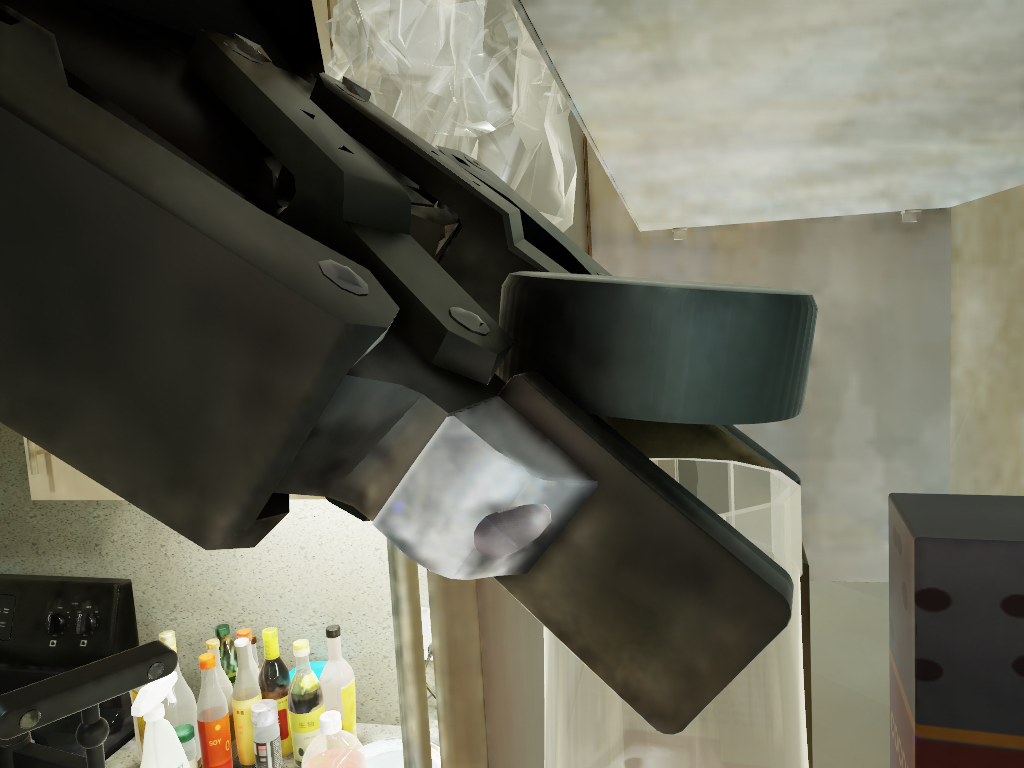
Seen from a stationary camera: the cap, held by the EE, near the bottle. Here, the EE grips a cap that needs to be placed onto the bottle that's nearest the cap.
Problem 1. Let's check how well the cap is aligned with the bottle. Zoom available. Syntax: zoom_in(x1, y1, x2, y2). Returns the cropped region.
zoom_in(380, 100, 980, 700)
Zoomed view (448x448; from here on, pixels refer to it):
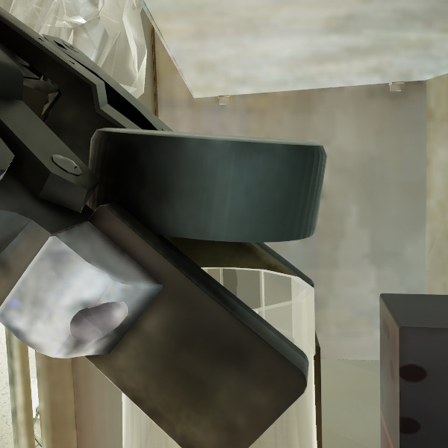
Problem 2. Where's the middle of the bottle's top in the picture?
(211, 286)
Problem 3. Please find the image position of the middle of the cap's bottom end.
(196, 218)
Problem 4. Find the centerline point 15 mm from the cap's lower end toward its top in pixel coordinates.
(204, 136)
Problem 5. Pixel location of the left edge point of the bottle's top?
(118, 286)
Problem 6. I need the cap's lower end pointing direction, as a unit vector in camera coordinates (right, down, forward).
[-0.07, 0.98, 0.17]
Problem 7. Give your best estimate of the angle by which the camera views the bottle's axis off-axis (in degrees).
76 degrees
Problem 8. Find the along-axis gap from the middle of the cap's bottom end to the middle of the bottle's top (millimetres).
13 mm
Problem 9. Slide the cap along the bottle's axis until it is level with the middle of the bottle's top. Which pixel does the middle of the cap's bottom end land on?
(198, 286)
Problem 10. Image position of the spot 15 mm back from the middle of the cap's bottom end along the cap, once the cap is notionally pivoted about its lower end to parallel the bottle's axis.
(193, 136)
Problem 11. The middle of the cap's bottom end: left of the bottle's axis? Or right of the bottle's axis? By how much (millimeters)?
left, 2 mm
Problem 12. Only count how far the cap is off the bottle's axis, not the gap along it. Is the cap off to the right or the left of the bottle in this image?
The left
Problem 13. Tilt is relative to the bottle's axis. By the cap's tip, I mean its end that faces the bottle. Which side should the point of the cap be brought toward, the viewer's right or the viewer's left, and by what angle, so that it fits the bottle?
The viewer's right, 8°
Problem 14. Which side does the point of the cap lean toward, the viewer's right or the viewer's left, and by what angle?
The viewer's left, 8°
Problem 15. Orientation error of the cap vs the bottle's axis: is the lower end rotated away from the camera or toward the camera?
away
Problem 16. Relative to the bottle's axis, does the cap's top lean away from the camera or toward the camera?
toward
